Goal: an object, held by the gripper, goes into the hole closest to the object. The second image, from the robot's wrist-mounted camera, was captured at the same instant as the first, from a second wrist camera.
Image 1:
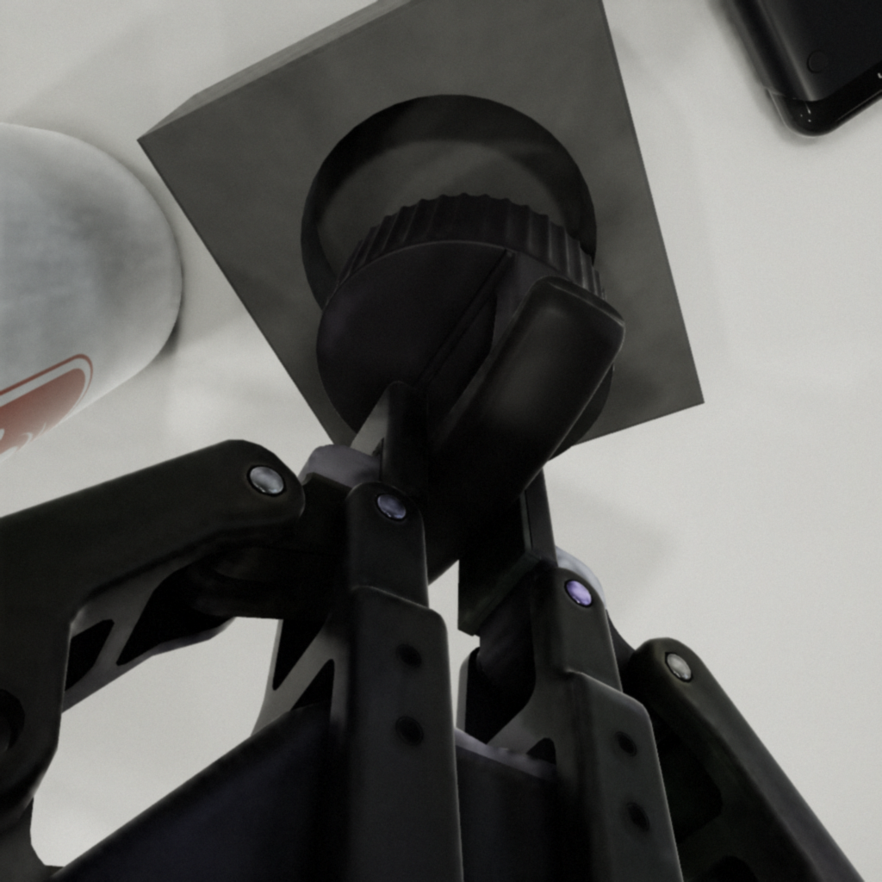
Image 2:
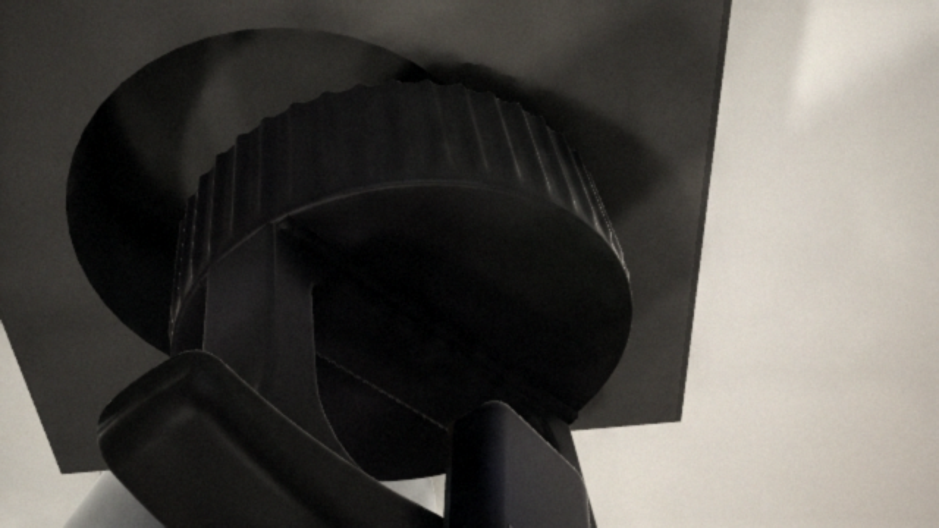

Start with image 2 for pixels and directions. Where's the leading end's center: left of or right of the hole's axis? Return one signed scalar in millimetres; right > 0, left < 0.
16.2
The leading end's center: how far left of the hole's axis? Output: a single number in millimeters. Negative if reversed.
-16.2
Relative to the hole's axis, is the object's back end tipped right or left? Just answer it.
right
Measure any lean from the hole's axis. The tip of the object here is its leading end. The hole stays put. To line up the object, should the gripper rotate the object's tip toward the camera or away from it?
Rotate the tip 8° away from the camera.
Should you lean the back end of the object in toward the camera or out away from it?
toward
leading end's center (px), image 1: (469, 321)
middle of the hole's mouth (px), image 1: (448, 254)
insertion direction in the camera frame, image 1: [0.00, -0.60, 0.80]
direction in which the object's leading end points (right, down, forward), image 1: [0.12, -0.68, 0.72]
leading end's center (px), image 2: (393, 248)
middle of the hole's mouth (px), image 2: (294, 229)
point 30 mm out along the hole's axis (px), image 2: (285, 351)
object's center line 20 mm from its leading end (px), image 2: (407, 343)
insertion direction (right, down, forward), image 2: [-0.08, -0.61, 0.79]
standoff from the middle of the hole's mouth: 5.9 mm
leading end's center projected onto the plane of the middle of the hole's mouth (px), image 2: (392, 227)
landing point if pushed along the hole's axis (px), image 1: (469, 310)
